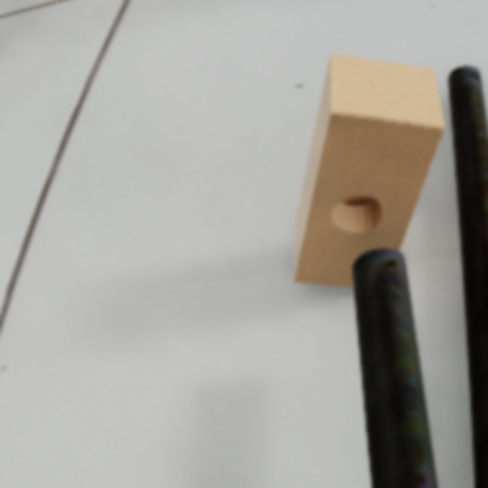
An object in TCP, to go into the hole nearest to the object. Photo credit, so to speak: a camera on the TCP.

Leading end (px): (379, 265)
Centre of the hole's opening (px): (357, 214)
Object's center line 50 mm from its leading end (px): (394, 394)
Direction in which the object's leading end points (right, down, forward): [-0.10, -0.75, 0.66]
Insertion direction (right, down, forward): [-0.07, -0.76, 0.64]
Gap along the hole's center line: 27.8 mm
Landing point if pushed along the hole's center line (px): (374, 206)
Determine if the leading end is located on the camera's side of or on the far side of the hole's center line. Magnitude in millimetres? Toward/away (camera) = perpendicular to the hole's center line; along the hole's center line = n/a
Camera's side, 3.7 mm
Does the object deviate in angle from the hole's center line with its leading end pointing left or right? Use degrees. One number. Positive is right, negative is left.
-1
